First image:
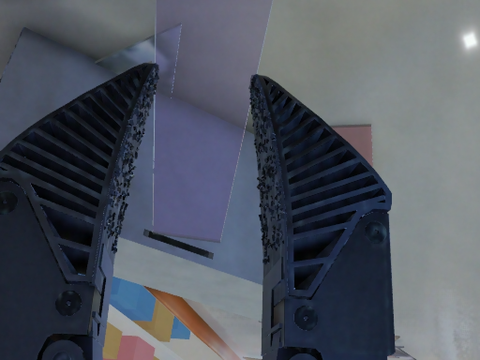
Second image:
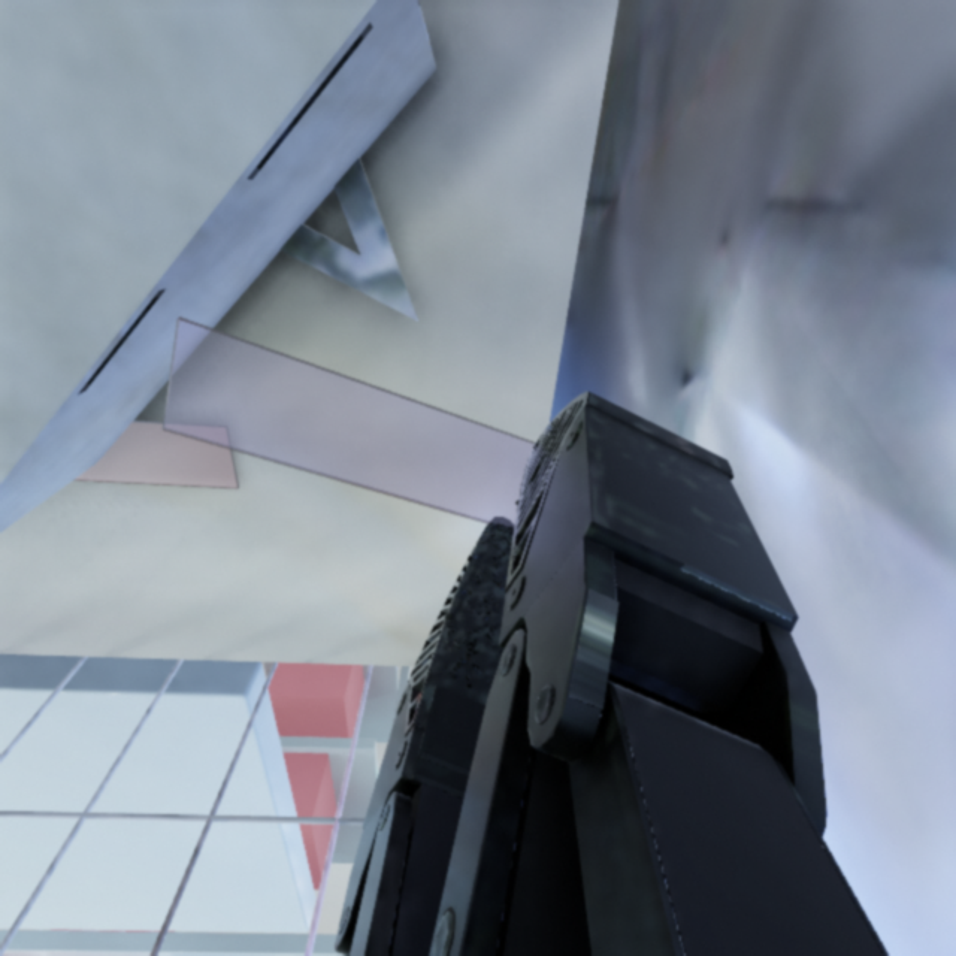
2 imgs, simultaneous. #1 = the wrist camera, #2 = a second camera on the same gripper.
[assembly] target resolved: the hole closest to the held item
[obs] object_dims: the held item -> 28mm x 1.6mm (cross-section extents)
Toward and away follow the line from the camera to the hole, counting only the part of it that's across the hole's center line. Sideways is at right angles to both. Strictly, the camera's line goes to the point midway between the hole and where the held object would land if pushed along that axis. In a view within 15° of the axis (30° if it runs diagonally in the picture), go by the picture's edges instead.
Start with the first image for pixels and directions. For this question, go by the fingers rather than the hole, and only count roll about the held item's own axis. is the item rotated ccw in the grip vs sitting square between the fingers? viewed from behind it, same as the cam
no
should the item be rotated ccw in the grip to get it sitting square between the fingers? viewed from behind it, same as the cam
yes
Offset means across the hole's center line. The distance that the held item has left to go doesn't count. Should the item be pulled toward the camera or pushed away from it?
pushed
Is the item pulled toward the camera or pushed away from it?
pulled
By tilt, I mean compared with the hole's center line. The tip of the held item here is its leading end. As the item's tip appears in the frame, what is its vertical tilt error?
Tip tilted down
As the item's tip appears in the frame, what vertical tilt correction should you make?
Tip tilted up
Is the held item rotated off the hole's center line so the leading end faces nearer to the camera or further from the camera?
further
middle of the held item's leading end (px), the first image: [186, 236]
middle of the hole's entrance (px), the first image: [179, 244]
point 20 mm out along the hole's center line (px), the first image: [201, 230]
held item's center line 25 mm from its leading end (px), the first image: [190, 204]
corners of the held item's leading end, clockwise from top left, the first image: [153, 230], [220, 239], [220, 243], [152, 233]
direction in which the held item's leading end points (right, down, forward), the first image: [-0.13, 0.58, 0.81]
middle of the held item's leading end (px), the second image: [170, 376]
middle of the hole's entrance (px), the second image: [120, 343]
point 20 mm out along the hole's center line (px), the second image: [200, 408]
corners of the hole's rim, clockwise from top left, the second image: [153, 298], [159, 296], [90, 384], [82, 388]
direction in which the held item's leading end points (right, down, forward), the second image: [-0.91, -0.29, -0.30]
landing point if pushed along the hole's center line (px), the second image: [123, 338]
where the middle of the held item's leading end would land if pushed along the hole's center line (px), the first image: [174, 244]
